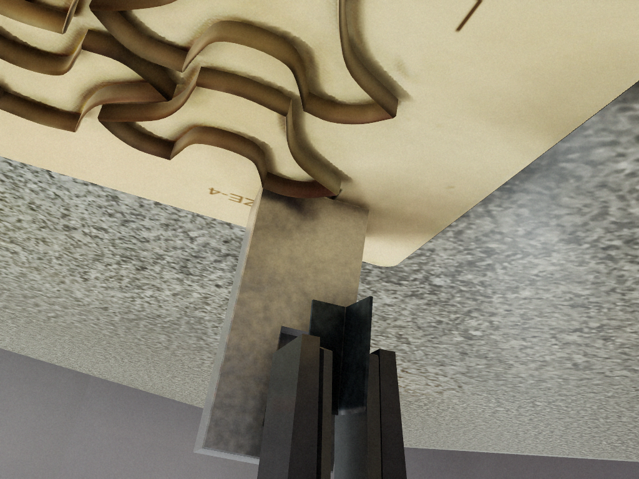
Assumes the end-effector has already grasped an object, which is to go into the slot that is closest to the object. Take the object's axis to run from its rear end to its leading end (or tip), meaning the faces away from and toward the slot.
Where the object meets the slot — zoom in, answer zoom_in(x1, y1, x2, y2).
zoom_in(170, 250, 390, 470)
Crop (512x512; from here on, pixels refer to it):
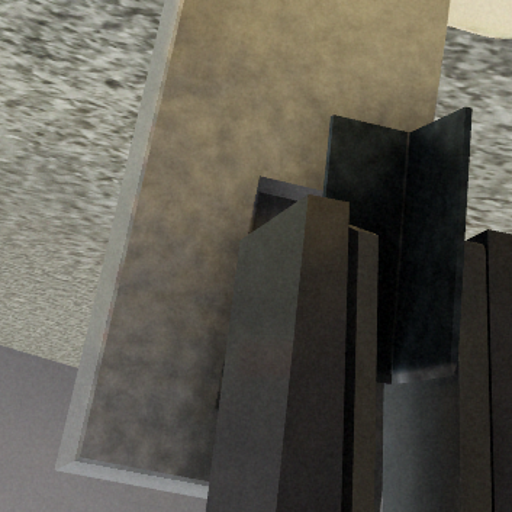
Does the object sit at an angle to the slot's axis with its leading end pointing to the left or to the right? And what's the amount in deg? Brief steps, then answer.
Leading end at (361, 247)
10 mm back along its center line: (410, 231)
If it were straight, that would be at (393, 227)
The difference has a component of 17.1 px to the right
At about 10.39 px/mm, that's 17.1 / 10.39 = 1.6 mm
Its rear end leans asin(1.6 / 10) = 9° that way, so its leading end points to the left
So: Left, 9°
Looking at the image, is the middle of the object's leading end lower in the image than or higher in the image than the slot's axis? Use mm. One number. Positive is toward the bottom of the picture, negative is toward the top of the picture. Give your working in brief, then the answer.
Leading end at (361, 247), slot at (288, 299)
Gap along the axis ≈ 34.9 mm
Pushed straight in, it lands at (276, 302)
Its miss has a component of 3.6 px toward the bottom of the picture
Scale that way ≈ 8.43 px/mm
Offset = 3.6 / 8.43 = 0.4 mm
So: 0.4
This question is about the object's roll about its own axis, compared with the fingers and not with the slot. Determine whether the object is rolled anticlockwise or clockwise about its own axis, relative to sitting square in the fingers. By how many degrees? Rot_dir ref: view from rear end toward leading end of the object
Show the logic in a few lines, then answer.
Across its leading end, its midline runs from (350, 378) to (372, 126)
Square in the fingers, that would run from (351, 378) to (370, 125)
So it's rolled about 1° clockwise
So: Clockwise, 1°
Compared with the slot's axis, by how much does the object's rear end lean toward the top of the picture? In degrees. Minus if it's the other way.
-1
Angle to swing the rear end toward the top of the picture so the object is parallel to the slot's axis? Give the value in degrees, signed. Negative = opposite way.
1
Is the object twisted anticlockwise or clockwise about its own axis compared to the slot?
Anticlockwise
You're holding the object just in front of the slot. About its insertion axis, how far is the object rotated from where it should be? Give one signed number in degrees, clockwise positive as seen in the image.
-4°
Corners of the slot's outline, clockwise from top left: (259, 175), (356, 199), (319, 430), (214, 409)
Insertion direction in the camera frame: [-0.29, 0.37, 0.89]
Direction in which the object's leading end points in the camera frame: [-0.44, 0.32, 0.84]
